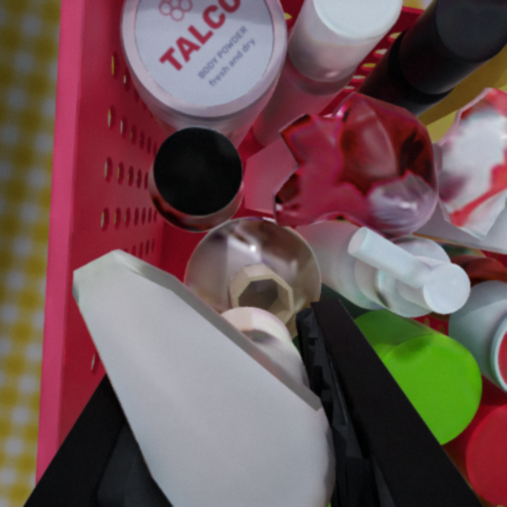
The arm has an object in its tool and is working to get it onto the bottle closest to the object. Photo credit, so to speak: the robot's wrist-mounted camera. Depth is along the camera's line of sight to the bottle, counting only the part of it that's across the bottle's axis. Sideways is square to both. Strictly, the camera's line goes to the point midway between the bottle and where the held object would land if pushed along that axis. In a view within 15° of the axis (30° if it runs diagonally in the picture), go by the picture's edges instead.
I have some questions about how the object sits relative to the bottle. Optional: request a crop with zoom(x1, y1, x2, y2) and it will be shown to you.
zoom(40, 197, 350, 507)
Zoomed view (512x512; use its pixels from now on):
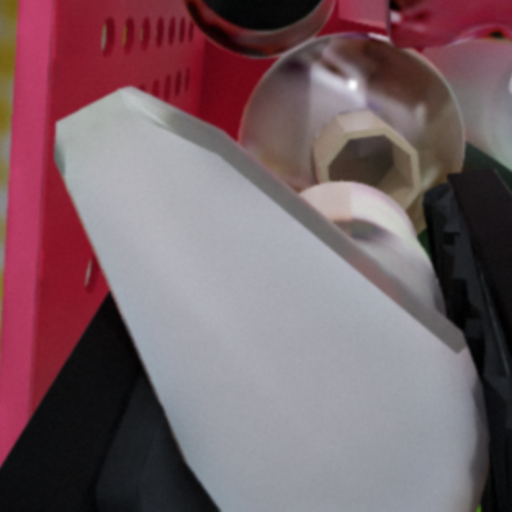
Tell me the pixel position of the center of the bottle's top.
(371, 177)
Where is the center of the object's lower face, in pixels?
(341, 257)
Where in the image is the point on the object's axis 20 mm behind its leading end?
(344, 318)
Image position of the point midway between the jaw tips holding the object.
(339, 287)
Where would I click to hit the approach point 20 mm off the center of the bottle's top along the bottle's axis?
(388, 206)
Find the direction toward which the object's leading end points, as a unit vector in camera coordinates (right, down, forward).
[-0.03, -0.13, 0.99]
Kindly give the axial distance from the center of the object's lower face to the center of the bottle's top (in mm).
27
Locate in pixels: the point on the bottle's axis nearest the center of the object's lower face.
(397, 219)
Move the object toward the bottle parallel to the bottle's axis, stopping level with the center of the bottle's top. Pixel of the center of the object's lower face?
(326, 207)
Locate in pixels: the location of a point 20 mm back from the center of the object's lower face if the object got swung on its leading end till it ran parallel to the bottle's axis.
(358, 315)
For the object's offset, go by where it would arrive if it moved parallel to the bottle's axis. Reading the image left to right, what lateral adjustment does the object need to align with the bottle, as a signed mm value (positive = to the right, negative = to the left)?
+10 mm
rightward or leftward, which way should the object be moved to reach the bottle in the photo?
rightward
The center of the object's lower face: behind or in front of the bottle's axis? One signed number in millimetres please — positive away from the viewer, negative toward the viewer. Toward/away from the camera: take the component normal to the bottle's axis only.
2
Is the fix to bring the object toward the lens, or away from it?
Toward the lens, 2 mm.
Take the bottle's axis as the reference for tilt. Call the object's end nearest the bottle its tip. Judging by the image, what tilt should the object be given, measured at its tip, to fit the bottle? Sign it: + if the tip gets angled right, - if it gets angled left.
-5°
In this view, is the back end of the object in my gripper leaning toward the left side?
Yes
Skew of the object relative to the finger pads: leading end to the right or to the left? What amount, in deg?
1° left
